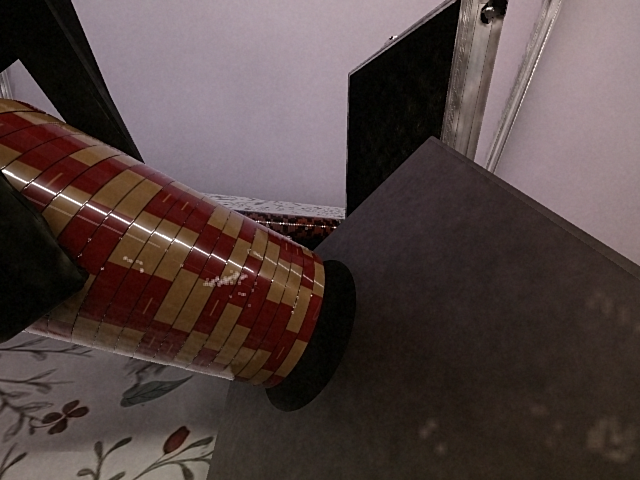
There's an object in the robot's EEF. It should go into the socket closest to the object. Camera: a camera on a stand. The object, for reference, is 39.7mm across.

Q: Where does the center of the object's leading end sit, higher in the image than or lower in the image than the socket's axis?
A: higher
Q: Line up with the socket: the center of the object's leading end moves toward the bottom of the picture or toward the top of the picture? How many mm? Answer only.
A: down, 1.0 mm
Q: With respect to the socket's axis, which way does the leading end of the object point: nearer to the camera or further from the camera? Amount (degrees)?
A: nearer, 2°
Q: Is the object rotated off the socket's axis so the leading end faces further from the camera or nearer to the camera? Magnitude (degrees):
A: nearer, 2°
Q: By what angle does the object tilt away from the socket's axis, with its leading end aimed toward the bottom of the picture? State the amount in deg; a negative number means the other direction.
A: -3
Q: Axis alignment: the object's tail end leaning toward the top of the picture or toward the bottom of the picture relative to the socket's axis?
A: down
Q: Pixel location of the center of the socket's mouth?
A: (303, 324)
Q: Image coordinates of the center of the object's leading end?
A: (285, 312)
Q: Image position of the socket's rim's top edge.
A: (331, 259)
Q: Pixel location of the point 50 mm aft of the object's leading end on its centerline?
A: (88, 236)
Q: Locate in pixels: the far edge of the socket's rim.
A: (277, 312)
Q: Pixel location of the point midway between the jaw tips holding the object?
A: (109, 252)
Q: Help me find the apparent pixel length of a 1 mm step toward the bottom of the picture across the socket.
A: 3.4
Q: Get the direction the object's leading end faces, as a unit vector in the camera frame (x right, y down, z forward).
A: [0.81, 0.44, 0.39]
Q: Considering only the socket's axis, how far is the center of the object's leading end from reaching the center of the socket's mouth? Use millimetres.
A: 7.4 mm
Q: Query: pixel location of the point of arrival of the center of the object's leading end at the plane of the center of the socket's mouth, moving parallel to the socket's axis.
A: (305, 321)
